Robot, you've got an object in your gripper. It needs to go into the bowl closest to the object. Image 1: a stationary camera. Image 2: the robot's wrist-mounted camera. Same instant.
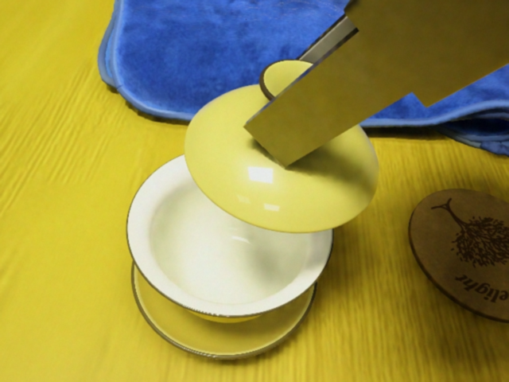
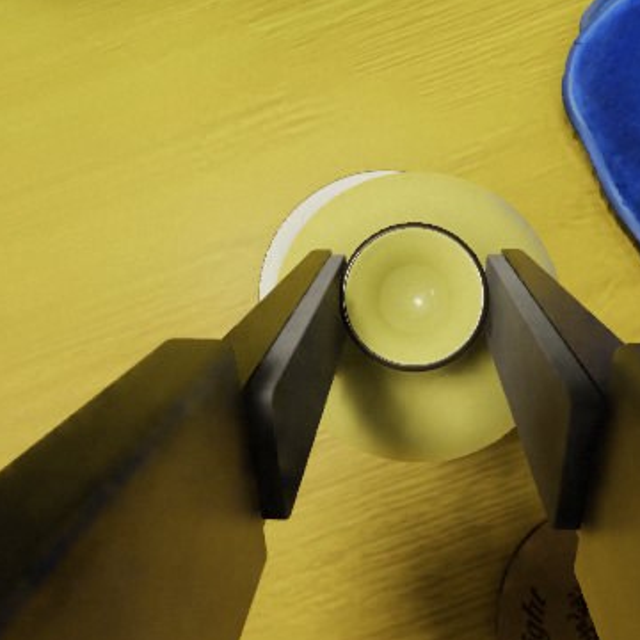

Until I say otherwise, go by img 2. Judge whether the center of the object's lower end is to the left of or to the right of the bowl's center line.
Right
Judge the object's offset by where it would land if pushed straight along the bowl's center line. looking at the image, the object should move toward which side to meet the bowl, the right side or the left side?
the left side
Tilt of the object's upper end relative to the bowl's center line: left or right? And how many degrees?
1° right
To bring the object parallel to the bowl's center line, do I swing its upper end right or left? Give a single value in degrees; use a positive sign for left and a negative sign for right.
1
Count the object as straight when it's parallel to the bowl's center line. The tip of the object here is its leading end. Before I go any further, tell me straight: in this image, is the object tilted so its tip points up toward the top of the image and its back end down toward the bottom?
Yes
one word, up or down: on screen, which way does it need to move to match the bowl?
up
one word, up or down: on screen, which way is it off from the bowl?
down
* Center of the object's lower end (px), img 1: [283, 151]
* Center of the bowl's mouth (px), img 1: [232, 217]
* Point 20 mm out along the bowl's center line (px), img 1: [235, 188]
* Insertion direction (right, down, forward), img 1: [-0.09, 0.64, 0.77]
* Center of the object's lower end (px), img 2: [414, 308]
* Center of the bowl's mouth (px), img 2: [381, 285]
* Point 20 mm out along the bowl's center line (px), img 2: [375, 273]
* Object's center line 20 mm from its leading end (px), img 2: [413, 300]
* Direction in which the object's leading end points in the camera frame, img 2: [0.06, 0.18, 0.98]
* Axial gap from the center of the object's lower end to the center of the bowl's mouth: 3.67 cm
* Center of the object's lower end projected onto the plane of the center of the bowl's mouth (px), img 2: [416, 322]
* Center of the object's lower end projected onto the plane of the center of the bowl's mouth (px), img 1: [271, 209]
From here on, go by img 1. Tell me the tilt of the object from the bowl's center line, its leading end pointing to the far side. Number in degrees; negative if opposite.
0
